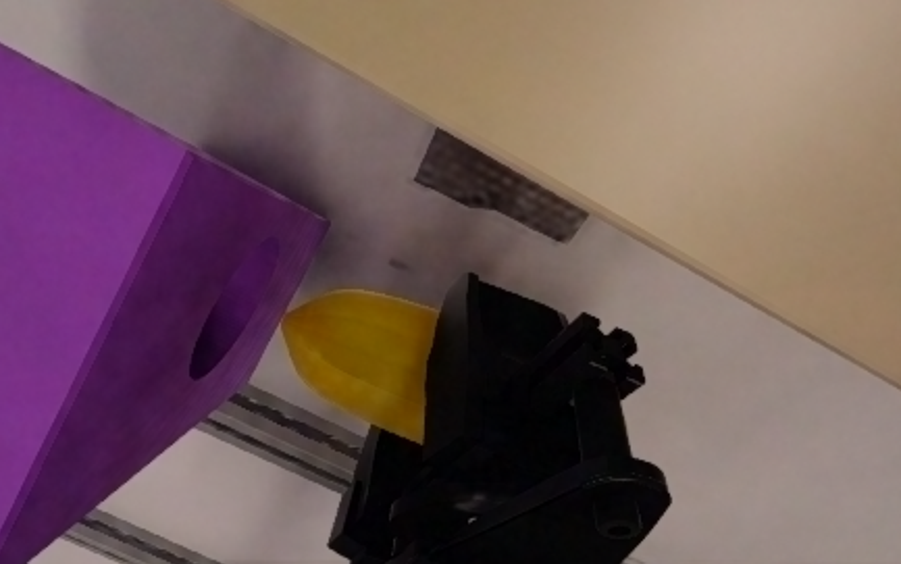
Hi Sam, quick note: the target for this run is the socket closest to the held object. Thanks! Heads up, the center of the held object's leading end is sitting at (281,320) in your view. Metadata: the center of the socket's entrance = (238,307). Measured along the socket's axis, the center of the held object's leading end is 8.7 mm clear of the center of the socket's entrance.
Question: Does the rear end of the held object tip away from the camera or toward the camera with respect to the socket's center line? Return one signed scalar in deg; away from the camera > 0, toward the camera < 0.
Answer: 10

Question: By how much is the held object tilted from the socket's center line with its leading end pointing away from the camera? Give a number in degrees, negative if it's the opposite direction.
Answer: -10

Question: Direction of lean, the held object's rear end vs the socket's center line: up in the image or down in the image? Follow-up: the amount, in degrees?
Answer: up, 7°

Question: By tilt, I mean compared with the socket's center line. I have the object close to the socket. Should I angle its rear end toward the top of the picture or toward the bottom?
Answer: Bottom

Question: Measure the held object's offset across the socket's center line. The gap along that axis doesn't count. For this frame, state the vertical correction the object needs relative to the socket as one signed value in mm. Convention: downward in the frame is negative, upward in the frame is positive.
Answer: -2.0 mm

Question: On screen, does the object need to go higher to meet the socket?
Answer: No

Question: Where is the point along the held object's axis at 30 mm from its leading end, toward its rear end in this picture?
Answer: (403,365)

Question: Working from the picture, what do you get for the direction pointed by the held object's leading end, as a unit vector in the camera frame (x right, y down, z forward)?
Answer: [-0.88, -0.36, -0.32]

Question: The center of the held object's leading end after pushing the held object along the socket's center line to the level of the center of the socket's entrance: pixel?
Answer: (245,301)

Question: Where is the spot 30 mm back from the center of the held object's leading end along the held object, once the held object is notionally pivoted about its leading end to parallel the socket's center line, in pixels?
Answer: (400,382)
